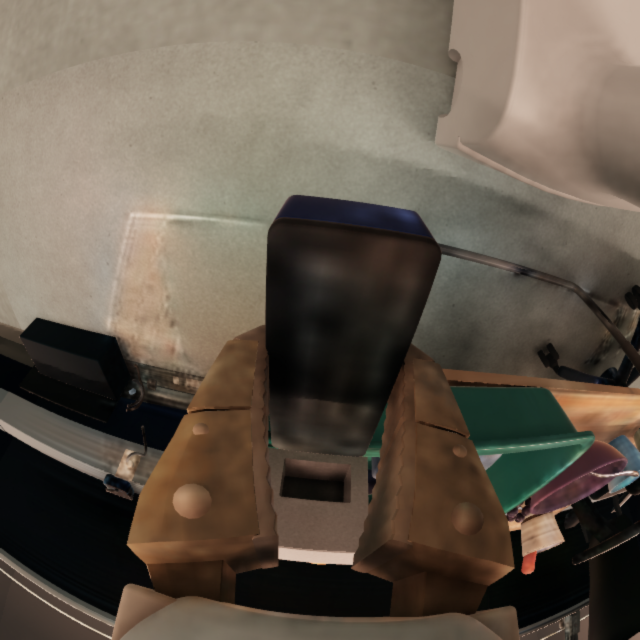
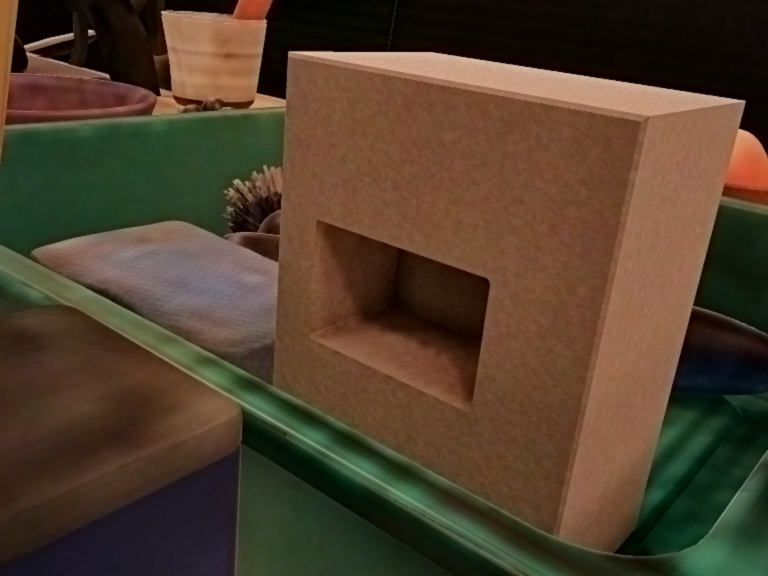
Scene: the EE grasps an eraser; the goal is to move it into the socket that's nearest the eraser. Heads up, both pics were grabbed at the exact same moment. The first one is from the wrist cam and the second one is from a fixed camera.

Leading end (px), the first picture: [319, 430]
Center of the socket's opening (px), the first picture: [316, 480]
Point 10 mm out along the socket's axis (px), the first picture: [317, 475]
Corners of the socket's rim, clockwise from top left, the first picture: [284, 457], [351, 464], [350, 502], [278, 496]
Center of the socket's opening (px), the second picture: [389, 311]
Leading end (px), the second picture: [151, 431]
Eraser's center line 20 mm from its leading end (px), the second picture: [35, 479]
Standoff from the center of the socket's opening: 68.2 mm
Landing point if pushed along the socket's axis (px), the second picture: [402, 325]
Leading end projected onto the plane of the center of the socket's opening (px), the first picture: [311, 477]
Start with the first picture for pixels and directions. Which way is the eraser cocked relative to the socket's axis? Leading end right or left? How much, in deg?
0 degrees
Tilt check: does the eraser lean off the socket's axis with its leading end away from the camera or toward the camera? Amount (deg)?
0 degrees
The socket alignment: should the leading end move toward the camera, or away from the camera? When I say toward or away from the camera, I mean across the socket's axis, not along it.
Toward
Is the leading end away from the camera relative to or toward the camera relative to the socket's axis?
Away
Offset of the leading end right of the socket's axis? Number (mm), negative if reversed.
-4.4
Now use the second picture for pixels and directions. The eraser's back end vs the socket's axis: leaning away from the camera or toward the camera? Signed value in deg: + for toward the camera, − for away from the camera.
0
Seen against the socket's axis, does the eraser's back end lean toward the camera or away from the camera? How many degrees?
0 degrees
